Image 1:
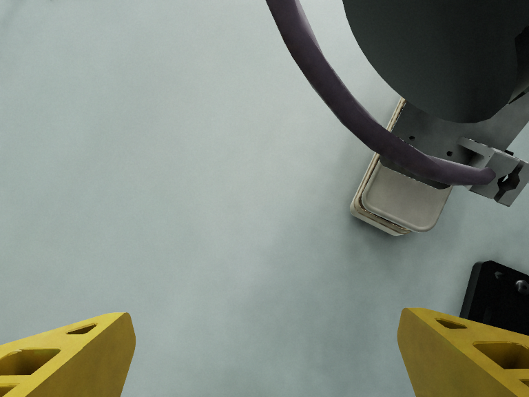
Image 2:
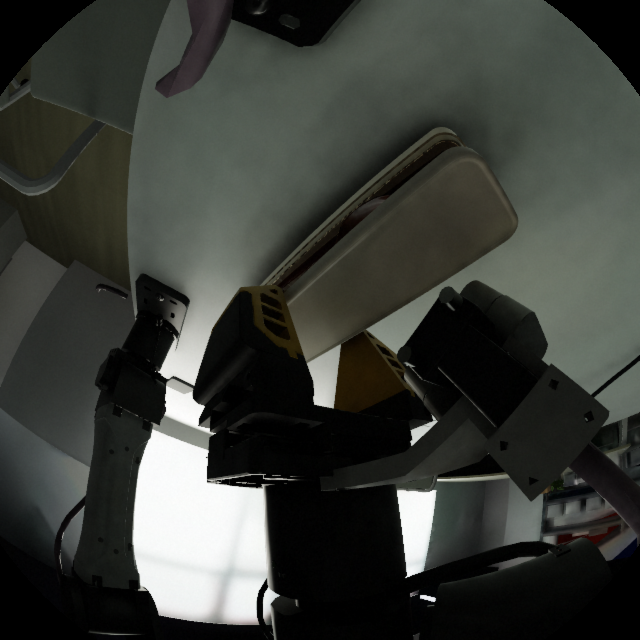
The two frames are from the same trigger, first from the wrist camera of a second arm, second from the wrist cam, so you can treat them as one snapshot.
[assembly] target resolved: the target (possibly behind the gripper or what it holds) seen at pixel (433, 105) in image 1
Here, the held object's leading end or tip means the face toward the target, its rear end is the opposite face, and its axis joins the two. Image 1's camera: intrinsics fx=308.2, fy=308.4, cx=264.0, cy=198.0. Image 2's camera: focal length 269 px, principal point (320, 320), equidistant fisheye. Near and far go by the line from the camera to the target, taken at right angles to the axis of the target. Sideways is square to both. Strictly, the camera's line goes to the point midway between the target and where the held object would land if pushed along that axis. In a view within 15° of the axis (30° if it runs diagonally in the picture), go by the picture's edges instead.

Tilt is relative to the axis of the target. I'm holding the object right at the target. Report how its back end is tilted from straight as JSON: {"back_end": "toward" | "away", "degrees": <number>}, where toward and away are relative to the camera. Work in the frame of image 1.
{"back_end": "toward", "degrees": 10}
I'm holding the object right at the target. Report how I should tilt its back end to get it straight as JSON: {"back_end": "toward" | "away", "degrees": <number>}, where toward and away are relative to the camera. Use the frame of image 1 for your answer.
{"back_end": "away", "degrees": 10}
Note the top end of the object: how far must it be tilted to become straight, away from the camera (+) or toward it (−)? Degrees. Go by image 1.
10°
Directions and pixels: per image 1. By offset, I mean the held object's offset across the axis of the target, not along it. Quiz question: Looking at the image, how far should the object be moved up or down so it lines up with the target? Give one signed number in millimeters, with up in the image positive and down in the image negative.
+1.7 mm
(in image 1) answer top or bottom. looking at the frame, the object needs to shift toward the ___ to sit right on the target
top
